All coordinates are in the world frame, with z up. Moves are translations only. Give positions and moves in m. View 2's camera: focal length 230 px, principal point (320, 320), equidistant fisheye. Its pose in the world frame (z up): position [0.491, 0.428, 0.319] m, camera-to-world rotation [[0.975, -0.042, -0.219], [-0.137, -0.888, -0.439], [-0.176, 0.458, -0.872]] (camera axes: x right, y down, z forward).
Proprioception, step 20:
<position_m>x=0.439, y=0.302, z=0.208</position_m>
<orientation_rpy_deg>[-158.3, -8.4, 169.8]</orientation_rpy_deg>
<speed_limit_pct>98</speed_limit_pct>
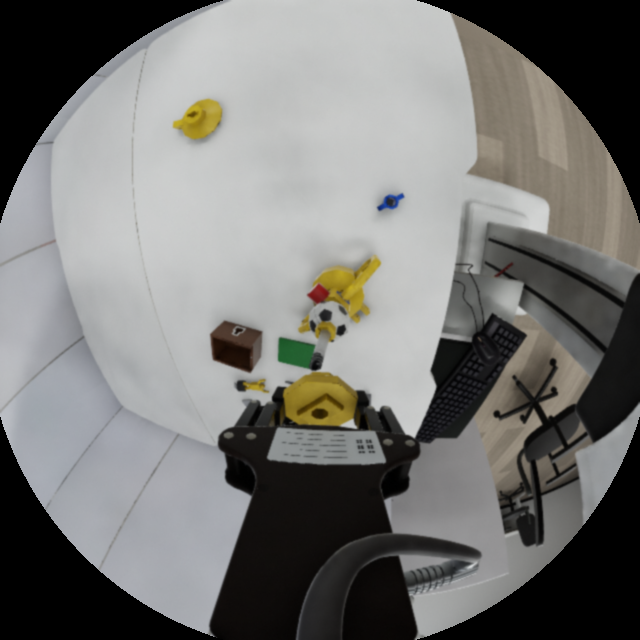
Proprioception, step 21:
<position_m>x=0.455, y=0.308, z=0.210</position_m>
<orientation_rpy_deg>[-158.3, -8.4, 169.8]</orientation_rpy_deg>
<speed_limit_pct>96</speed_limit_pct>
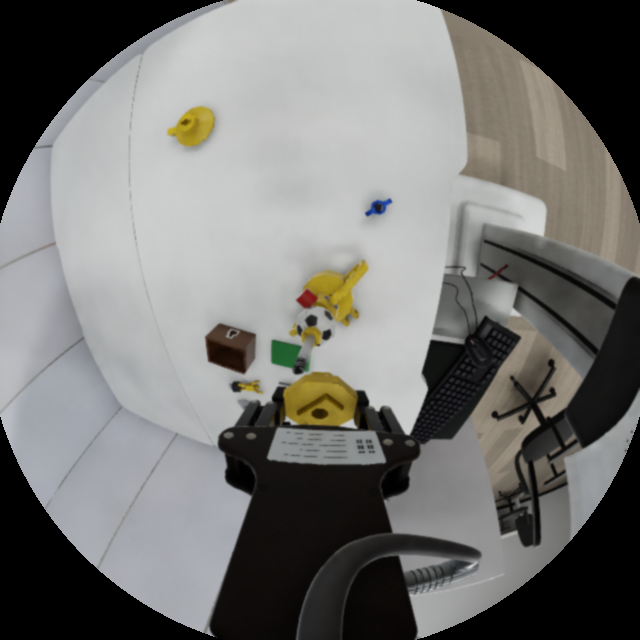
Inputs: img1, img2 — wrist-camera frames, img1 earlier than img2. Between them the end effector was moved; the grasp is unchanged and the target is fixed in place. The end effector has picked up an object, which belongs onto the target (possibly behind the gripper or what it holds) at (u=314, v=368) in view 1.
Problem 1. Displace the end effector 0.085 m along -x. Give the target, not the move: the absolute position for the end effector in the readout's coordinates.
x=0.370, y=0.308, z=0.210
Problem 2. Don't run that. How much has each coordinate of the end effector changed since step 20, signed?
x=0.016, y=0.006, z=0.002
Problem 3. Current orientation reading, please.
[-158.3, -8.4, 169.8]
